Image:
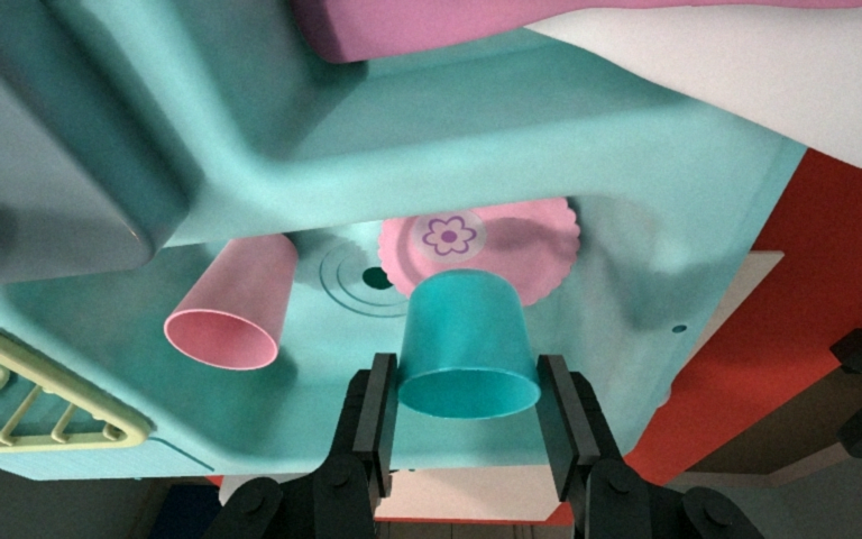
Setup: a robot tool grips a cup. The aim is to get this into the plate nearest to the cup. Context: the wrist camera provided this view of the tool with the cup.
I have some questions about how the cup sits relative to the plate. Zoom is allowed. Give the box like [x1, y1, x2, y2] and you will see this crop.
[260, 80, 630, 450]
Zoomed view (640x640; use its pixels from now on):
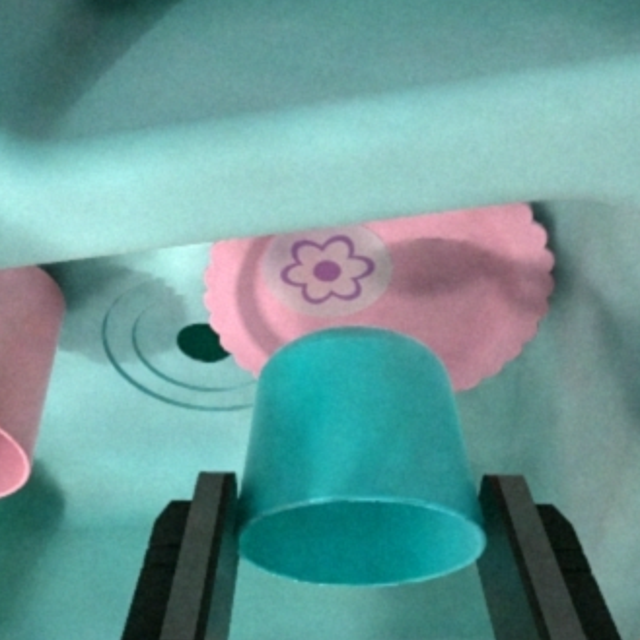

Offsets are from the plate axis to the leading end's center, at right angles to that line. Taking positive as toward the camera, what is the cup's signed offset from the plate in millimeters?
+4.1 mm

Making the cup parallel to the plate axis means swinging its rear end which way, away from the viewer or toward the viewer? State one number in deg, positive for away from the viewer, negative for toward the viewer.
-6.5

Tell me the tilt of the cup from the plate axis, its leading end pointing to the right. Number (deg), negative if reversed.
+0.7

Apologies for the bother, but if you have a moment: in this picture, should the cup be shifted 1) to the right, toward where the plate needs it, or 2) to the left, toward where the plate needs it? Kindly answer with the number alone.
1

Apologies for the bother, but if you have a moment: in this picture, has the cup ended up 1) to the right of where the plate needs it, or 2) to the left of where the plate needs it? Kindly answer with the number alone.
2

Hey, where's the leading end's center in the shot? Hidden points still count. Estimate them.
(351, 371)

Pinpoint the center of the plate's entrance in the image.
(368, 306)

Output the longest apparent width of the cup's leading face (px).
168 px

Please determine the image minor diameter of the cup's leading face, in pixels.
94 px

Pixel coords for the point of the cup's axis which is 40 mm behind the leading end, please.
(358, 540)

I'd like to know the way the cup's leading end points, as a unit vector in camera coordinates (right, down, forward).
[0.02, -0.79, 0.61]

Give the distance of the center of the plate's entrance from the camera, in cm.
17.4 cm

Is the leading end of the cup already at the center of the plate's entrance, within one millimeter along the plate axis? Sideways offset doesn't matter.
no

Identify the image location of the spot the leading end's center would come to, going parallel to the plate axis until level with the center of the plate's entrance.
(347, 296)

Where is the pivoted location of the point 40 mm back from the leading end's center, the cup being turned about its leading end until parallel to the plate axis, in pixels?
(359, 530)

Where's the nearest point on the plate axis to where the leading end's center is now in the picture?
(374, 381)
